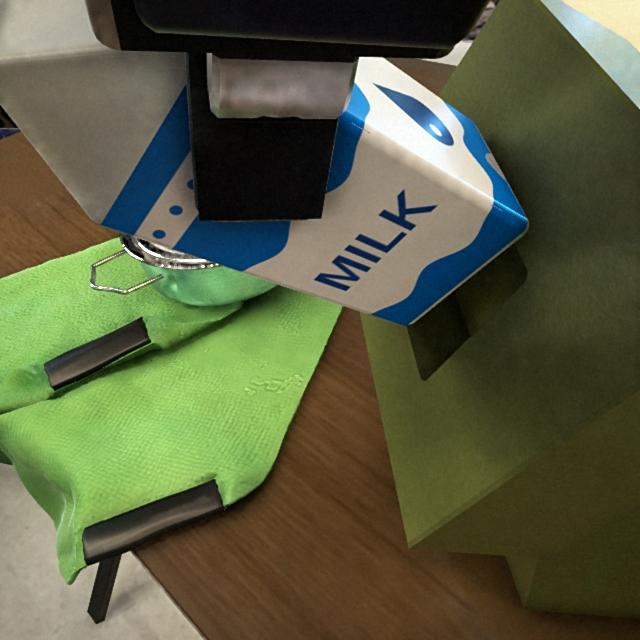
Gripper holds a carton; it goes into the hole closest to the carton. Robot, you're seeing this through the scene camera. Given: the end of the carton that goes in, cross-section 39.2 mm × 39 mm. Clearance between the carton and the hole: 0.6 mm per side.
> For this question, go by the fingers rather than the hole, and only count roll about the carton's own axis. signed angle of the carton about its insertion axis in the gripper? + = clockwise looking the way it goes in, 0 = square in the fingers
-2°

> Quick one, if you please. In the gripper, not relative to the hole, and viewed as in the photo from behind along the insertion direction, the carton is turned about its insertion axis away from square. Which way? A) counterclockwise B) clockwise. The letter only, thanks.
A

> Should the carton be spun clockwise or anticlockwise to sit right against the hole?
anticlockwise

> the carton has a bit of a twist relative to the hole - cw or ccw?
cw

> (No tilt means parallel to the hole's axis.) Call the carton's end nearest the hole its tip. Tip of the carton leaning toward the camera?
No

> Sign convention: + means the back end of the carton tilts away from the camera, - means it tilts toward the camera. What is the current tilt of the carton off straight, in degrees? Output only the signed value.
-11

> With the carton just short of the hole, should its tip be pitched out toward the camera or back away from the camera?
Out toward the camera

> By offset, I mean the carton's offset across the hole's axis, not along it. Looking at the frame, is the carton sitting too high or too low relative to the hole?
Too high

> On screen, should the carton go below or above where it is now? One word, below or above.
below

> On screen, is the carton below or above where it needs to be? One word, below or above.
above

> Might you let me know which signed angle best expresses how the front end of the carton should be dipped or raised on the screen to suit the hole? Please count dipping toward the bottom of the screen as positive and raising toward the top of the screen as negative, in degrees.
-5°

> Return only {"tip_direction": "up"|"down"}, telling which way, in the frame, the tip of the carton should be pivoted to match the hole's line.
{"tip_direction": "up"}

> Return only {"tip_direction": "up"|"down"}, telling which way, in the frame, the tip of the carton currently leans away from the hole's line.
{"tip_direction": "down"}
